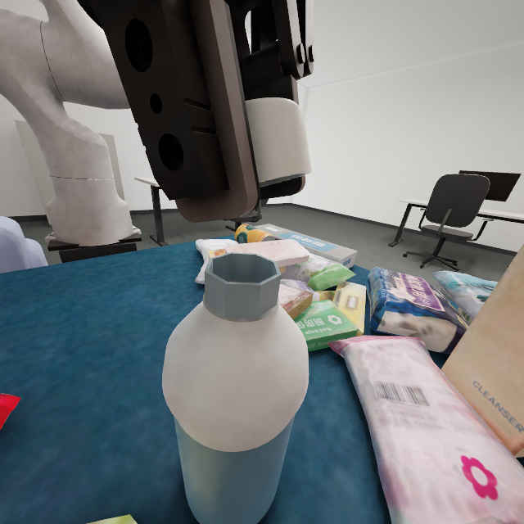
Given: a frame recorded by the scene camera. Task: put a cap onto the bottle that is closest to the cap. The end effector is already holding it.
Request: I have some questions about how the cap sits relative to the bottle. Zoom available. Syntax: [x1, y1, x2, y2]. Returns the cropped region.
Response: [160, 130, 350, 320]
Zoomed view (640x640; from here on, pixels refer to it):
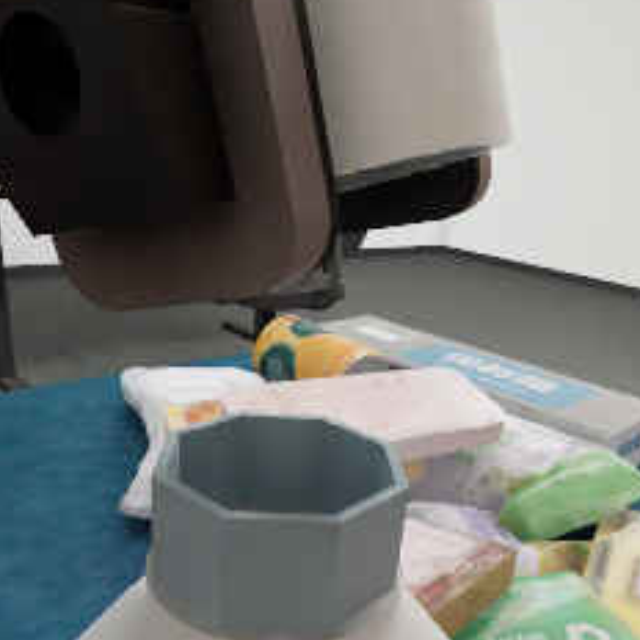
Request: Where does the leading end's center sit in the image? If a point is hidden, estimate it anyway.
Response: (327, 188)
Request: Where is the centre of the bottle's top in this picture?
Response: (283, 458)
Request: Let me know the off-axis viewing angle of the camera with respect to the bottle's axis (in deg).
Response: 64
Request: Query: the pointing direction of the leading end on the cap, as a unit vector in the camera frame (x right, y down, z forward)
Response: [0.22, 0.93, 0.30]
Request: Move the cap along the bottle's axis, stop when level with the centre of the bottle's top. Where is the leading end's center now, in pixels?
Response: (306, 463)
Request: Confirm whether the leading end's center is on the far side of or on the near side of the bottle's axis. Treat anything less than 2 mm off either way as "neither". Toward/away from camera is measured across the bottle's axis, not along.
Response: neither
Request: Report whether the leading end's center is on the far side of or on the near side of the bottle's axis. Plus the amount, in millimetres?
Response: 1.0 mm to the near side
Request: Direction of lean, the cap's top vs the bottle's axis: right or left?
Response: left
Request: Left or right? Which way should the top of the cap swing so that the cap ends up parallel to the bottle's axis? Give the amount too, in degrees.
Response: 18 deg right
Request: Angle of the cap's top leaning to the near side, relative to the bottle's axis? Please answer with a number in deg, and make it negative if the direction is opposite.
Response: -7
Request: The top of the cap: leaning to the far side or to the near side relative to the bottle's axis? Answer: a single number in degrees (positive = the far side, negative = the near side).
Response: 7
